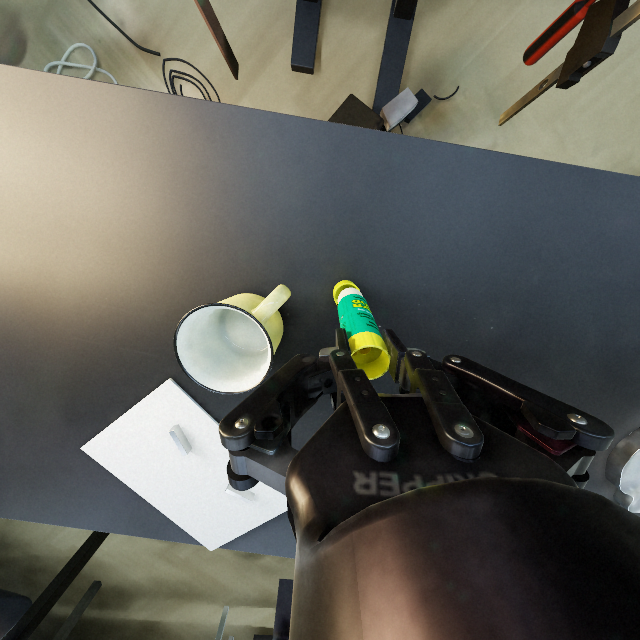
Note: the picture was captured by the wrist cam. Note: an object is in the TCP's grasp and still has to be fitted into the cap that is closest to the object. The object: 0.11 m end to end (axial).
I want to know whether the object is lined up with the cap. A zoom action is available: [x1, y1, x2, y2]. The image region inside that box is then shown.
[310, 270, 410, 370]
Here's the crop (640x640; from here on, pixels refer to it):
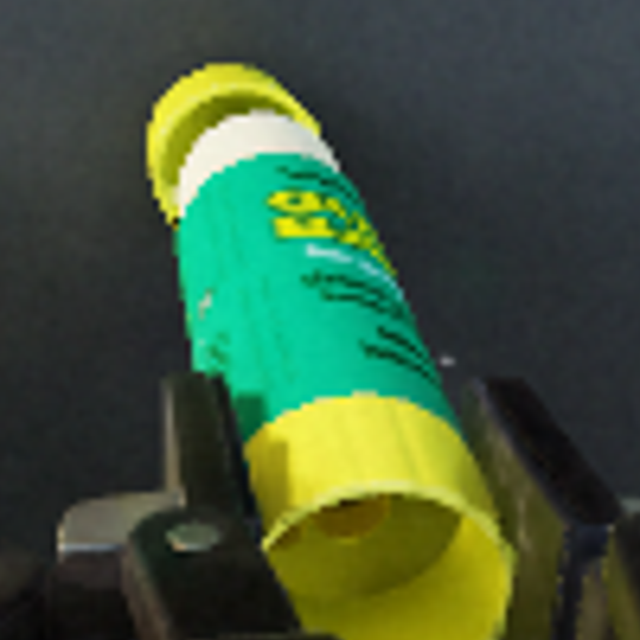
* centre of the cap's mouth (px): (238, 169)
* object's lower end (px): (254, 180)
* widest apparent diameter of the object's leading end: 147 px
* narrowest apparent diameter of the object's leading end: 132 px
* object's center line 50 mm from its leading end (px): (295, 321)
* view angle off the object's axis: 24°
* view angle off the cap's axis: 12°
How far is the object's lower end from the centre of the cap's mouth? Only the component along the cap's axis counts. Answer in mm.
Can't tell exactly when looking along the axis: roughly 0 to 18 mm. A look from the side would settle it.
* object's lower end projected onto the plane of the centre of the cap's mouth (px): (249, 169)
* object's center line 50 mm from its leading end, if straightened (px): (291, 249)
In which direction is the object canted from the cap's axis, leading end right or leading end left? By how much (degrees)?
left, 1°
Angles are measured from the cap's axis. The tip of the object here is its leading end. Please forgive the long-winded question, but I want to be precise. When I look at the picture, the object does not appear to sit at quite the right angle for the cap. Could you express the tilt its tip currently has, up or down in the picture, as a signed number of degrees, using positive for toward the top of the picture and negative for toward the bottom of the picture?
+12°
